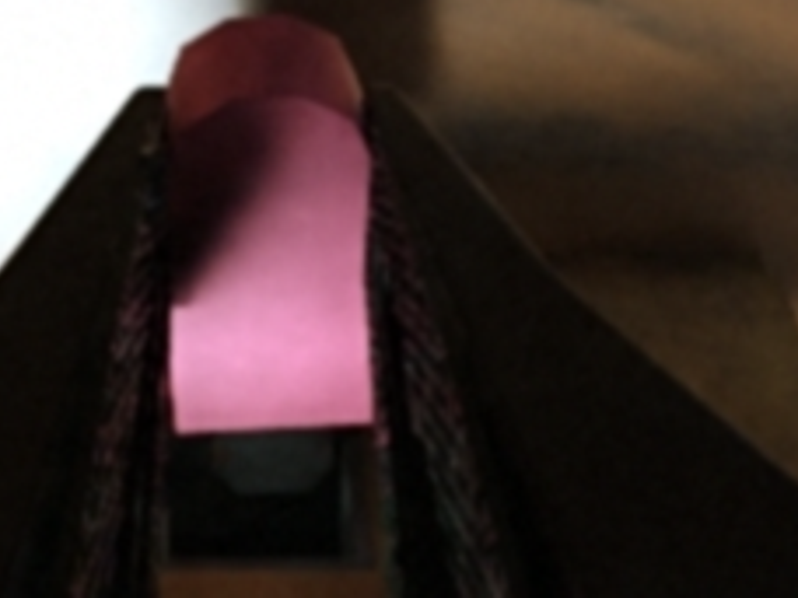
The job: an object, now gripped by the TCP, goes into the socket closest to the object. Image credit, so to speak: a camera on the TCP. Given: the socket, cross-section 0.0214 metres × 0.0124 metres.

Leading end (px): (273, 470)
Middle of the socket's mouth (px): (253, 494)
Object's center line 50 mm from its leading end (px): (264, 130)
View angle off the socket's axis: 30°
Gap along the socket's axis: 1 mm
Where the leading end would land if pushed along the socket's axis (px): (273, 476)

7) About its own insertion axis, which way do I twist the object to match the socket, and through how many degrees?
Clockwise, through 2 degrees.

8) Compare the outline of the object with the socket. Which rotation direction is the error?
Counterclockwise

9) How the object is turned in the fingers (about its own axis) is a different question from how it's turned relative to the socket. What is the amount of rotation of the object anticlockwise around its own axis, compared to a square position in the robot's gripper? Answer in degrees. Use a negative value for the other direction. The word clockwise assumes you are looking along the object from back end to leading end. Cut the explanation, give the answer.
3

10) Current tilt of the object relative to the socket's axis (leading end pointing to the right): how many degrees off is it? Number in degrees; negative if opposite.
1

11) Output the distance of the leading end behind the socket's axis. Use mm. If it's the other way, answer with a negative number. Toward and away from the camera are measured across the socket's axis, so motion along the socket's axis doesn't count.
2

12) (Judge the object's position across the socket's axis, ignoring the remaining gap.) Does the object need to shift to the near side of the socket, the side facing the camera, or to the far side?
near

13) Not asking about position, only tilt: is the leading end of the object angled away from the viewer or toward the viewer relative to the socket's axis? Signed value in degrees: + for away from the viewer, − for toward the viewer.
0

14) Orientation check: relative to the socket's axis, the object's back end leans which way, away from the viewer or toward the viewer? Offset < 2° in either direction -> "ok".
ok
